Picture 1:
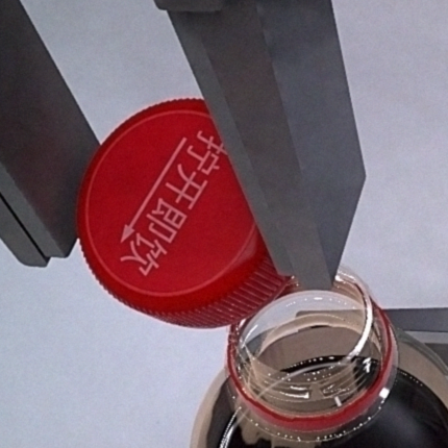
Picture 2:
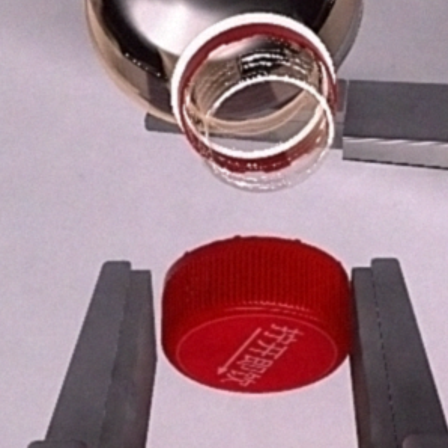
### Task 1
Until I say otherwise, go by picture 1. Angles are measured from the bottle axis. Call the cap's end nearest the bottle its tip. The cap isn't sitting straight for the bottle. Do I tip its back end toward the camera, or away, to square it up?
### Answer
Away

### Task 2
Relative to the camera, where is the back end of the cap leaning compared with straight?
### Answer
Toward the camera

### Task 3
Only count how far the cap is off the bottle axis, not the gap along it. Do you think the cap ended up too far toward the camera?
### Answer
Yes

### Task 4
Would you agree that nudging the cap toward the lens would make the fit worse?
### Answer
Yes

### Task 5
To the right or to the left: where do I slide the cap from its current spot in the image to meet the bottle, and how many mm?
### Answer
To the right, 9.6 mm

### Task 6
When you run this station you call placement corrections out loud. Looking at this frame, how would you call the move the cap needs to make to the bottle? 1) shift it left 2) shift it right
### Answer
2

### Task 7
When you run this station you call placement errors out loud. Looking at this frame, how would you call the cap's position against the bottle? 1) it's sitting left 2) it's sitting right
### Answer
1

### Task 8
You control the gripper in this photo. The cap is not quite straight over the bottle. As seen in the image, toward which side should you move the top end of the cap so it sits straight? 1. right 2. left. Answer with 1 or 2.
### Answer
1

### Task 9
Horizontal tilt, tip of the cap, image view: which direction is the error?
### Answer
Right
